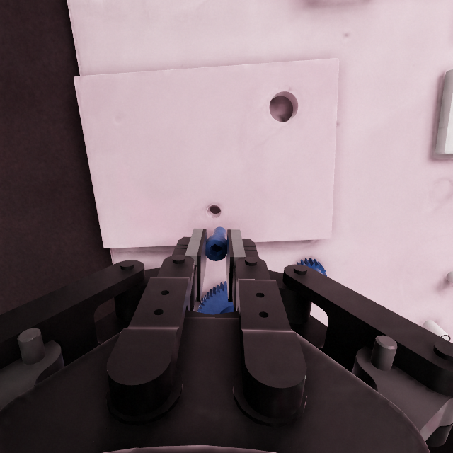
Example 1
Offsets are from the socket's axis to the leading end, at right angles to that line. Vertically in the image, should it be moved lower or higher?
Higher
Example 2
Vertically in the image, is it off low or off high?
Low
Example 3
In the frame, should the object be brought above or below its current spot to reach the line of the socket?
Above
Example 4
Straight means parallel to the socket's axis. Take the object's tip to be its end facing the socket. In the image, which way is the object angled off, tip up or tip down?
Tip up
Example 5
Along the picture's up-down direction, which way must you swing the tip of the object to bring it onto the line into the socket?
Downward
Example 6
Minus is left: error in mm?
4.2 mm
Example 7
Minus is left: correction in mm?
-4.2 mm
